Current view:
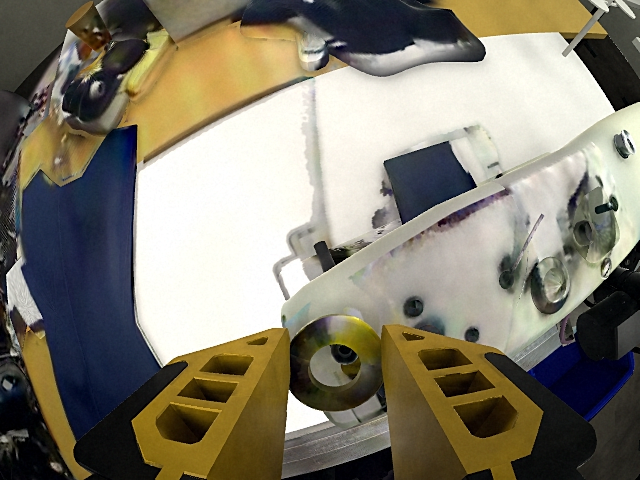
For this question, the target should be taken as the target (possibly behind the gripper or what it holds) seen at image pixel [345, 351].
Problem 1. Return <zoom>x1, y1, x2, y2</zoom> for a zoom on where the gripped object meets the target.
<zoom>290, 310, 430, 450</zoom>
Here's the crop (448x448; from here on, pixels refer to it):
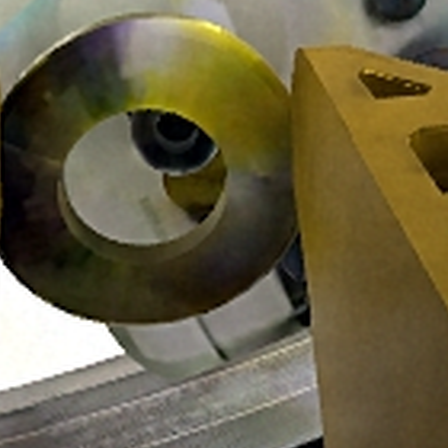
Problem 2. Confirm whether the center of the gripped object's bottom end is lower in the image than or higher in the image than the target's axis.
lower
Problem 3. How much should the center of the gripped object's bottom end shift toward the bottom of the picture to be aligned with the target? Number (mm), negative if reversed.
-1.6
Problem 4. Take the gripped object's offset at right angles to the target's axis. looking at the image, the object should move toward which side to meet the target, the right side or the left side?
the right side
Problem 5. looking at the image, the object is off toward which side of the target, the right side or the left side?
the left side
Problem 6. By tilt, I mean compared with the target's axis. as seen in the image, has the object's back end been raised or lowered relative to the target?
it's been lowered.
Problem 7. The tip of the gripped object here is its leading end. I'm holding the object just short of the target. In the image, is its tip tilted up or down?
Up
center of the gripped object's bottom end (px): (141, 170)
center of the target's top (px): (177, 132)
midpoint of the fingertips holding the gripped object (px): (145, 94)
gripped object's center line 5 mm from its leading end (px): (140, 187)
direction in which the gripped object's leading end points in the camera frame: [0.05, 0.06, 1.00]
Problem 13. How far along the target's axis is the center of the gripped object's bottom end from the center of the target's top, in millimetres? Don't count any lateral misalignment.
Can't tell exactly when looking along the axis: roughly 2 to 14 mm. A look from the side would help.
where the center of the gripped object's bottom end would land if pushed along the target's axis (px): (142, 144)
